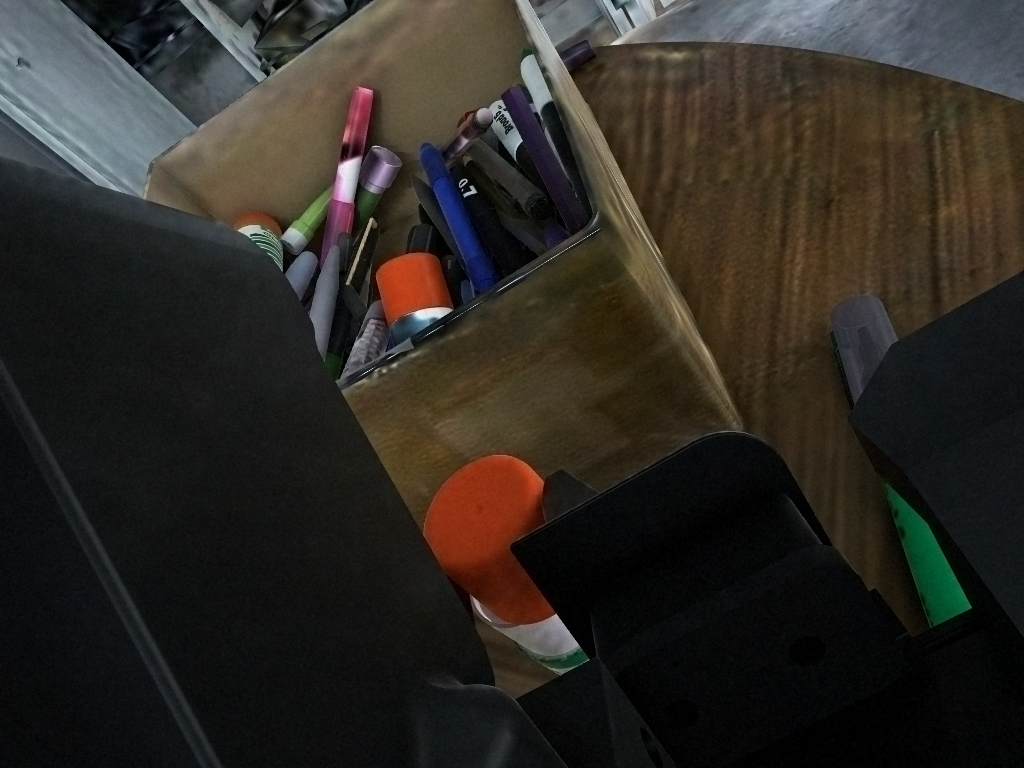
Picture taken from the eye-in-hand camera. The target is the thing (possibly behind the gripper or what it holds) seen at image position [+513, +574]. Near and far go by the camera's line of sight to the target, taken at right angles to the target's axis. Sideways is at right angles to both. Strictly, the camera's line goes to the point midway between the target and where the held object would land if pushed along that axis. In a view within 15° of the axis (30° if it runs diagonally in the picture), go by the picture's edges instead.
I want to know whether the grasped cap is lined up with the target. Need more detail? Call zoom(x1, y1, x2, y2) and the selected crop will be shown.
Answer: zoom(420, 460, 690, 730)
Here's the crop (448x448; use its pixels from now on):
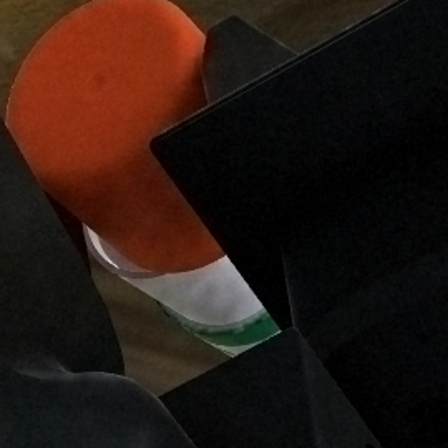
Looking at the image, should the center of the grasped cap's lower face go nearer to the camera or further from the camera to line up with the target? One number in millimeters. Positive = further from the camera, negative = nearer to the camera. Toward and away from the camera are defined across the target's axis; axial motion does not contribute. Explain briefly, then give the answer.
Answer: Leading end at (191, 174), target at (154, 190)
Gap along the axis ≈ 3.2 mm
Pushed straight on, it lands at (204, 183)
Its miss has a component of 36.5 px nearer to the camera
Scale that way ≈ 6.33 px/mm
Offset = 36.5 / 6.33 = 5.8 mm
Answer: 5.8
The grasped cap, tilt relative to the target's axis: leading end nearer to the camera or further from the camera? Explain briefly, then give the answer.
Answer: If it were straight, the grasped cap would be seen about 37° from end-on
It's seen about 40° from end-on
Its rear end leans 40 - 37 = 3° further from the camera, so its leading end points nearer to the camera
Answer: Nearer
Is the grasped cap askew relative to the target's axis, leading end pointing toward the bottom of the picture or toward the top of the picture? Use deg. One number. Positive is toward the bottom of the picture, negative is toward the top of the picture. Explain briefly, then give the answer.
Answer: Leading end at (191, 174)
20 mm back along its center line: (108, 95)
If it were straight, that would be at (105, 109)
The difference has a component of 13.4 px toward the top of the picture
At about 8.86 px/mm, that's 13.4 / 8.86 = 1.5 mm
Its rear end leans asin(1.5 / 20) = 4° that way, so its leading end points toward the bottom of the picture
Answer: 4
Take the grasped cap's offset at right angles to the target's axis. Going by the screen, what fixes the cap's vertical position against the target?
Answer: Bring it lower
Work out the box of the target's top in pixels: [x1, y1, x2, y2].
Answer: [79, 106, 234, 279]
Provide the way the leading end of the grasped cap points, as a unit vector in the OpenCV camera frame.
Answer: [0.49, 0.59, 0.64]
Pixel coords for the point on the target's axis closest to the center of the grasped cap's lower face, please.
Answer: (142, 181)
